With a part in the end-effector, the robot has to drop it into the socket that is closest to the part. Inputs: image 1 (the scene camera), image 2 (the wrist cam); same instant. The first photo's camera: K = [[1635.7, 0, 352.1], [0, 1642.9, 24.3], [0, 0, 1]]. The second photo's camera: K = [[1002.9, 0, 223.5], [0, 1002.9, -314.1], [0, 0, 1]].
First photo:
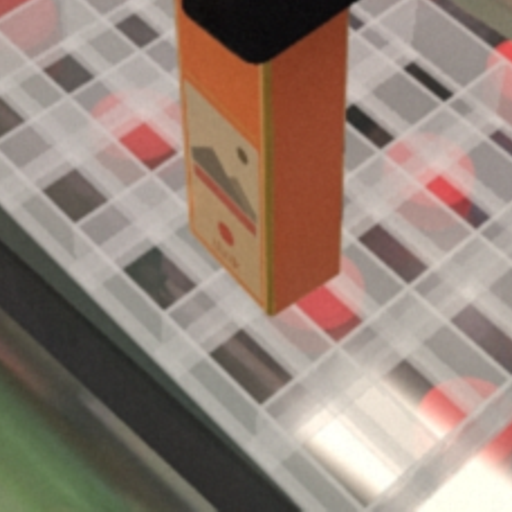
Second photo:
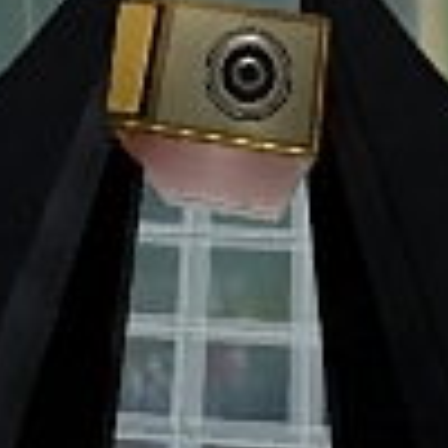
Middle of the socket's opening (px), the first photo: (250, 329)
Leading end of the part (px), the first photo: (264, 252)
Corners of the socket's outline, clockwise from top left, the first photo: (169, 315), (239, 260), (332, 343), (261, 402)
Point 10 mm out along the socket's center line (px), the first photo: (252, 287)
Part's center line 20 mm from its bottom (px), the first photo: (262, 146)
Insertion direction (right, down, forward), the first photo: [-0.07, 0.68, 0.73]
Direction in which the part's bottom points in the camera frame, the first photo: [-0.03, 0.72, 0.70]
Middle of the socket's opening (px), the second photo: (248, 186)
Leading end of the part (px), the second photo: (227, 172)
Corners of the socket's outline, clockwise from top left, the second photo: (196, 143), (301, 146), (302, 232), (192, 228)
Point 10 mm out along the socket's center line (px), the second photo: (244, 180)
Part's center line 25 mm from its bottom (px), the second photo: (225, 152)
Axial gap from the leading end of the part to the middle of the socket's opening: 20 mm
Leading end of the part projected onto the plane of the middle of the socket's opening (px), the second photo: (235, 185)
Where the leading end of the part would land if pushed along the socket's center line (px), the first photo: (260, 340)
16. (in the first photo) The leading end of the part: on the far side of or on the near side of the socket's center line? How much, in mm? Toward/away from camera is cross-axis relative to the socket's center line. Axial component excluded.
2 mm to the near side
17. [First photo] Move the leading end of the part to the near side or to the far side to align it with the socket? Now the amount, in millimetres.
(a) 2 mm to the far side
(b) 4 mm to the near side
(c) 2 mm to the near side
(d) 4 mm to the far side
a
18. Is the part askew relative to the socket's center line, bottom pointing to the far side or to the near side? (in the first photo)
Near side
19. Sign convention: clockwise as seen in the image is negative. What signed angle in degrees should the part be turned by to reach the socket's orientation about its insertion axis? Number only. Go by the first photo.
6
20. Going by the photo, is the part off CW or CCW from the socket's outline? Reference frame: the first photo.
It's off 6° CW.
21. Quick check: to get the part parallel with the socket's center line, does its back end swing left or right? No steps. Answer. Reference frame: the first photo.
Right
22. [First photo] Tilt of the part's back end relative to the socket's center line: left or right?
Left
